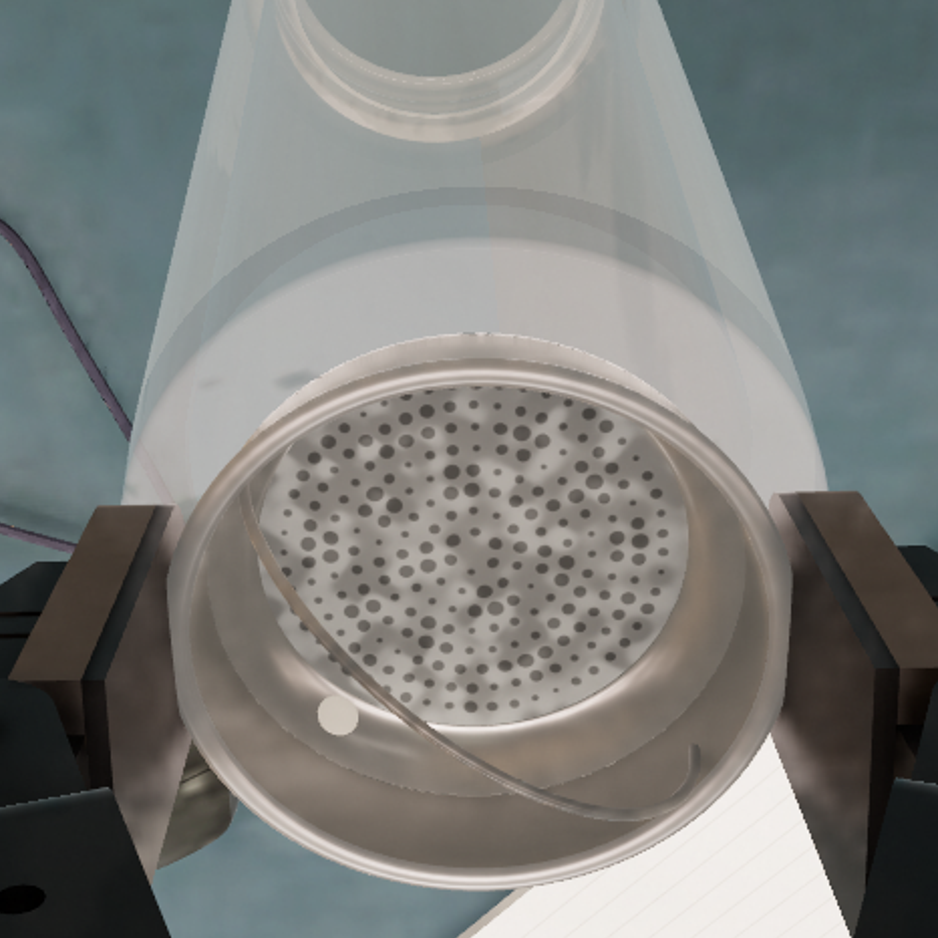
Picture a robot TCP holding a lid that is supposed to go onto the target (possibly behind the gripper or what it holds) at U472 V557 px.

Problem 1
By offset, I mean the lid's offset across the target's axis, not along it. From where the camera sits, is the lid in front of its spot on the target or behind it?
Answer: in front
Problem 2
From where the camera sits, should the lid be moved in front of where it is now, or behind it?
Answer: behind
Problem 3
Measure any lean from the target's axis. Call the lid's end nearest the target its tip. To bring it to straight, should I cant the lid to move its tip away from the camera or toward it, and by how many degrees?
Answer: Tip toward the camera, 4.3°
